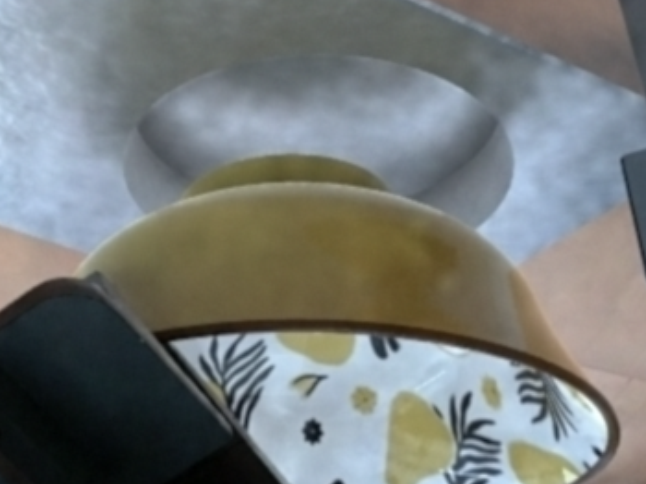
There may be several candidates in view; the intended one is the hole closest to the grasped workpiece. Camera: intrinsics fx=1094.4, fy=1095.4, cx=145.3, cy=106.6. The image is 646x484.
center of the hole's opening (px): (313, 178)
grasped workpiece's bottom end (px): (286, 211)
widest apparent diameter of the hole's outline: 391 px
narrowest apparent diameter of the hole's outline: 219 px
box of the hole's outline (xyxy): [122, 54, 514, 272]
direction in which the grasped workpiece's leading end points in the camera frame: [0.04, -0.81, 0.59]
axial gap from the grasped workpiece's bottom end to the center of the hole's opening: 4.2 mm
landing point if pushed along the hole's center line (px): (286, 196)
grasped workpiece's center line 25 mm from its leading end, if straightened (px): (285, 310)

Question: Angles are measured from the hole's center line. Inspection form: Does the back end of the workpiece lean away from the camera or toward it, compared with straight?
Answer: The back end leans 2° away from the camera.

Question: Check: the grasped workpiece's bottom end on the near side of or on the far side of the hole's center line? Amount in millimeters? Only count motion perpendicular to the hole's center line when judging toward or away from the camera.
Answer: 7.3 mm to the far side

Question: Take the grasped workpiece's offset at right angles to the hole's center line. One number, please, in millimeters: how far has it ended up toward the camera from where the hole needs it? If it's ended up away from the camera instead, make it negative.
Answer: -7.3 mm

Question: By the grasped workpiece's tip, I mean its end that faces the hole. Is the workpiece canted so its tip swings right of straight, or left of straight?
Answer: Left

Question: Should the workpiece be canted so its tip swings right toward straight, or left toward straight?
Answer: Right
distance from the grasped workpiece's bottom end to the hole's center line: 9.6 mm
